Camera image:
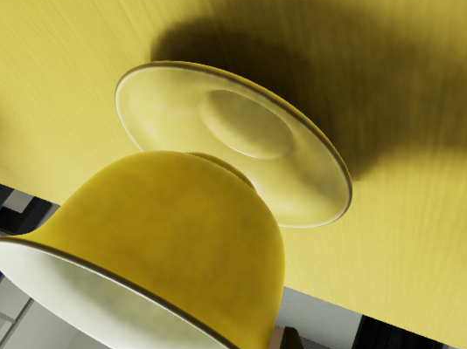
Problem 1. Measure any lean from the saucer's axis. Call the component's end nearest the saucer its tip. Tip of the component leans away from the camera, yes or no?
Yes
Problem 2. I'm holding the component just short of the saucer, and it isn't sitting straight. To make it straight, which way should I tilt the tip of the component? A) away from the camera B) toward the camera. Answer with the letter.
B
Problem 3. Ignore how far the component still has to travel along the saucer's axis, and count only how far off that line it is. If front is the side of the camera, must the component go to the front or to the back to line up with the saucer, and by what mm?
To the back, 7.5 mm.
